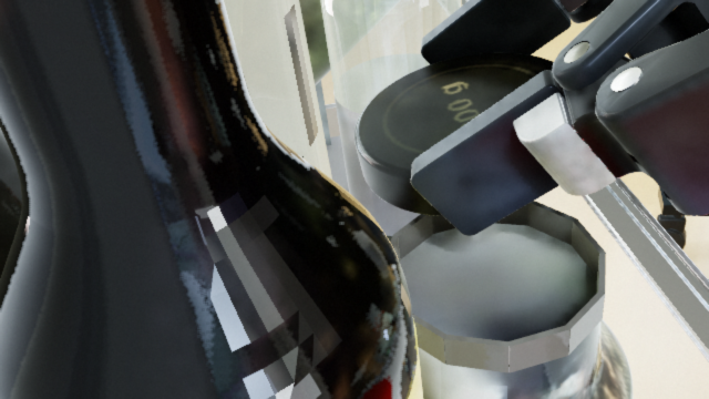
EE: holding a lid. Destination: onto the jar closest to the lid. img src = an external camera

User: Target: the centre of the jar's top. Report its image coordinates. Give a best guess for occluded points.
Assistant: (491, 261)
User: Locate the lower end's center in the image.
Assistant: (471, 145)
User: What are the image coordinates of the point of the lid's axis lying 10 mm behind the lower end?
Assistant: (465, 113)
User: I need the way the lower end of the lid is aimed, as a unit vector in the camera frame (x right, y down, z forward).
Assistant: [0.25, 0.78, 0.57]
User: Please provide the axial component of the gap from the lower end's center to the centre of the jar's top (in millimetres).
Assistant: 11.8
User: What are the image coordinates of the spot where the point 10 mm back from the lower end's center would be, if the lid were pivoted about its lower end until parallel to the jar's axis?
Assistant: (470, 112)
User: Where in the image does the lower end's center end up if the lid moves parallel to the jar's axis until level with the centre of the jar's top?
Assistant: (473, 182)
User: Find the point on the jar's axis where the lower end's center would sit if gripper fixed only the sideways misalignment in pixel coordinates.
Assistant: (490, 221)
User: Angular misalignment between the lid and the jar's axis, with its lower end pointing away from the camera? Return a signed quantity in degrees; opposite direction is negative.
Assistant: +1.3
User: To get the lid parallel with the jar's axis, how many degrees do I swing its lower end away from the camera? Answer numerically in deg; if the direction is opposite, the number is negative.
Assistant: -1.3
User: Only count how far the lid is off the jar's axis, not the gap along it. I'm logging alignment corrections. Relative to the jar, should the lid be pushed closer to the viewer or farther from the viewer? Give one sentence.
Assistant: It should be pushed closer to the viewer.
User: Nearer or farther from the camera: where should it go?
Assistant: nearer
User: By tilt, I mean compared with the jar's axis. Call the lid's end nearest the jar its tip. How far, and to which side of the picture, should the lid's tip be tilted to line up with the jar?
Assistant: 7.2° to the left
